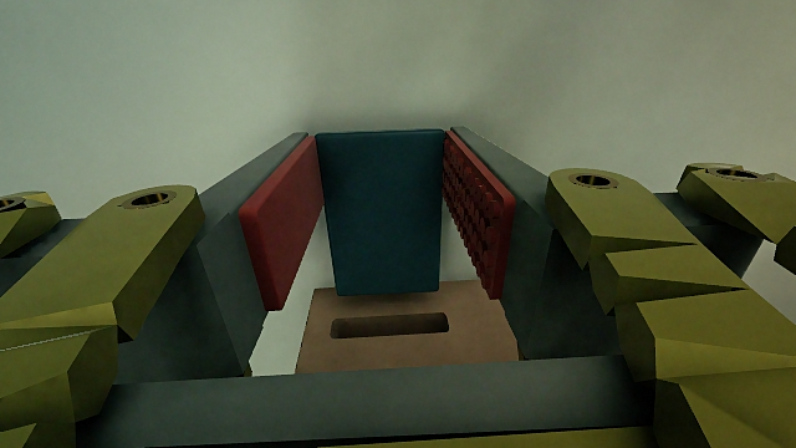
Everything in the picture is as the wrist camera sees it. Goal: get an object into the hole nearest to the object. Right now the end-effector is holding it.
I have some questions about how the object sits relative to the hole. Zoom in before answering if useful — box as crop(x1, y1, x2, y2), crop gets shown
crop(300, 0, 650, 350)
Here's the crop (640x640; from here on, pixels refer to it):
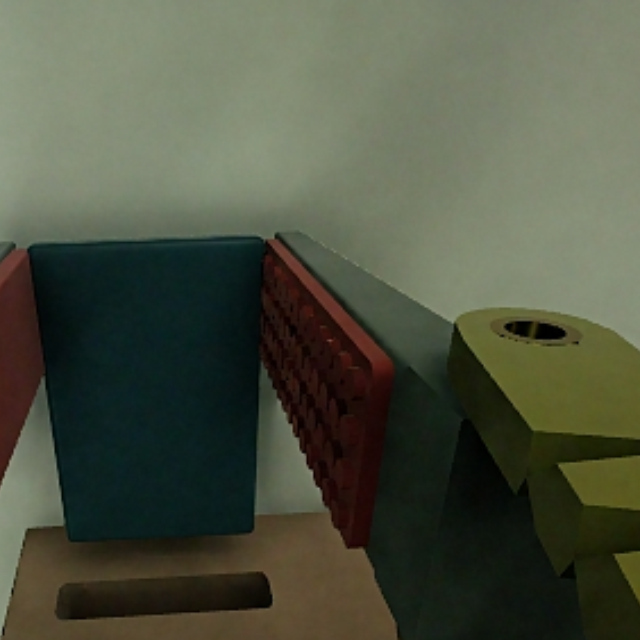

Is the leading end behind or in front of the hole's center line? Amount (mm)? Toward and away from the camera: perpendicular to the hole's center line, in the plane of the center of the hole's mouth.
Behind, 10.2 mm

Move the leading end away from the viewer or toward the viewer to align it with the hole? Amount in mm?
Toward, 10.2 mm

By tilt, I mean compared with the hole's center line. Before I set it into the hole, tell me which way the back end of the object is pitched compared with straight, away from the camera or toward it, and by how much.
Away from the camera by 5°

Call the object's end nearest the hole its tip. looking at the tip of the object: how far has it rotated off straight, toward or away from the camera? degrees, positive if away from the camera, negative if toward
-5°

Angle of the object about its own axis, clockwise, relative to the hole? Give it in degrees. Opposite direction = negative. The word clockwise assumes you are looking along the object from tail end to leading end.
0

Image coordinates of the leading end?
(161, 533)

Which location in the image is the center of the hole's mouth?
(164, 595)

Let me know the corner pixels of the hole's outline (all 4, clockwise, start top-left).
(59, 583), (266, 571), (274, 607), (53, 621)

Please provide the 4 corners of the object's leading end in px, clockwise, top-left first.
(69, 530), (251, 521), (255, 536), (66, 545)

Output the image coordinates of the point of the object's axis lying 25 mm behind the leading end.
(155, 432)

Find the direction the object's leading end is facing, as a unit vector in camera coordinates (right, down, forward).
[0.03, 0.89, 0.45]

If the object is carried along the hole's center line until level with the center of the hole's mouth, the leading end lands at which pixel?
(162, 558)
